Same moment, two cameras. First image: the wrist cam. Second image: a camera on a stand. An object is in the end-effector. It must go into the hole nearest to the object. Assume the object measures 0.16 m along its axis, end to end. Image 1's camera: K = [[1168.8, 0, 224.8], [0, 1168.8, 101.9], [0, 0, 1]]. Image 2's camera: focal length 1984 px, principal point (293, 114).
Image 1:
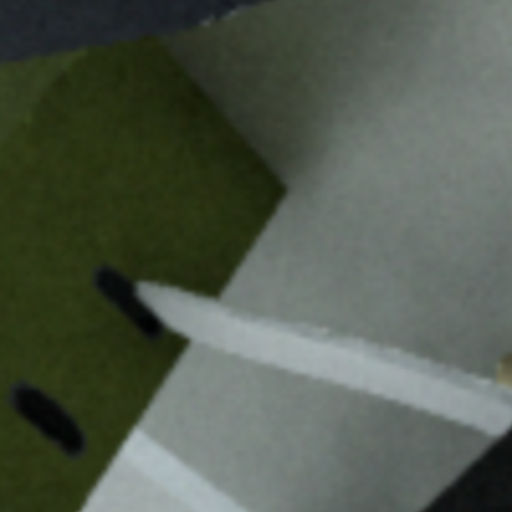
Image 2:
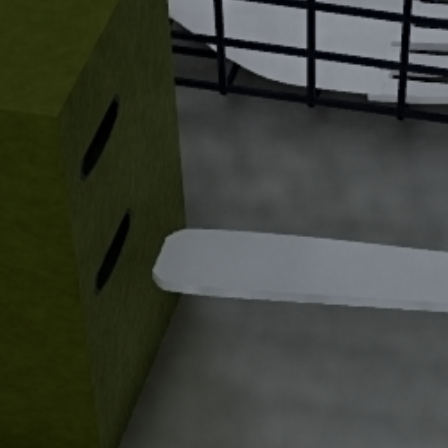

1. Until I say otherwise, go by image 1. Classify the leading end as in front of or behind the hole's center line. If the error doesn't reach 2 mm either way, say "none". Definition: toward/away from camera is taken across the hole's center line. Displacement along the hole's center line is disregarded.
none

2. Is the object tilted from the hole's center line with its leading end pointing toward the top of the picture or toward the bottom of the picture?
up

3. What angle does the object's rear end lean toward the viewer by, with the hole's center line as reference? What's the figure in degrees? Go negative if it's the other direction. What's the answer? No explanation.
3

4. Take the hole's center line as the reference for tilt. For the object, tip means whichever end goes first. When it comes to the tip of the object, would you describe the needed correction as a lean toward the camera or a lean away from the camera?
Toward

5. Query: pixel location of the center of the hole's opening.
(131, 301)

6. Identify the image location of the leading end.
(154, 305)

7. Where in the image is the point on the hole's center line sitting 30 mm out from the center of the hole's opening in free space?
(276, 323)

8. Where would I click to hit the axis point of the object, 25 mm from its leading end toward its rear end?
(267, 345)

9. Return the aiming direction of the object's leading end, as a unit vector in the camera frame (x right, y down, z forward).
[-0.56, -0.04, 0.83]

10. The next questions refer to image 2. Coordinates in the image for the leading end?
(160, 257)

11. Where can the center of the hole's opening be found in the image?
(113, 253)

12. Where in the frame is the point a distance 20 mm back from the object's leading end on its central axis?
(315, 269)

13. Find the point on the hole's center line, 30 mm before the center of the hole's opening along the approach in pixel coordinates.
(348, 290)

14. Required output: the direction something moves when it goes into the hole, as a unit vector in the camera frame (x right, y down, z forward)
[-0.97, -0.14, 0.20]

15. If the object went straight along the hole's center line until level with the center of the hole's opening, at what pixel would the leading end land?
(114, 250)

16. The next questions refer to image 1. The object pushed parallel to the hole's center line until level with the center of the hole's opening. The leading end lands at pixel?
(128, 301)

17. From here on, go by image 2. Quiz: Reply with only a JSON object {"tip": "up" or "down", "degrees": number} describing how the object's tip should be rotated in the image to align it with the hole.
{"tip": "up", "degrees": 4}
